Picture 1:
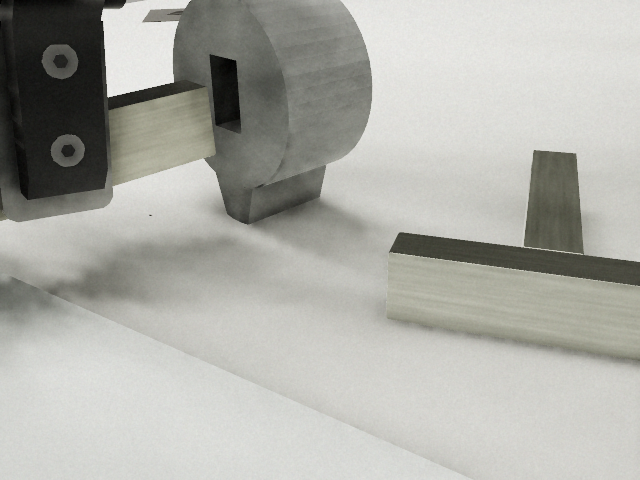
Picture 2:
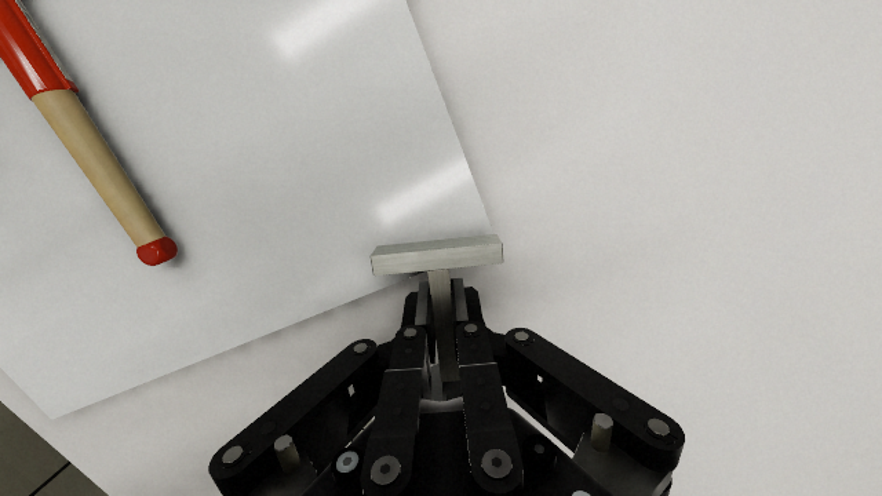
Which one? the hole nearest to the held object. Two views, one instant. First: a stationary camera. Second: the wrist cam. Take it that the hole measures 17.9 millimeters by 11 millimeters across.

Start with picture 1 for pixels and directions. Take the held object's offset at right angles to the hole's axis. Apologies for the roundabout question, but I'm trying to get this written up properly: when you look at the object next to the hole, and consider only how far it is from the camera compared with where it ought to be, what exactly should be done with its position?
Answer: Move it closer to the camera
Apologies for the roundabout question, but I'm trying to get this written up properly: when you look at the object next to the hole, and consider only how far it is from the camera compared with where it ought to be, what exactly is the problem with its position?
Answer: It's too far from the camera
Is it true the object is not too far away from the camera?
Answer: No
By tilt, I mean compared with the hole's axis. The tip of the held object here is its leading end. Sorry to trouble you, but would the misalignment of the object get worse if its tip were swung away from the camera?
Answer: No
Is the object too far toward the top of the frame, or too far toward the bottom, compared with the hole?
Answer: Too far toward the bottom
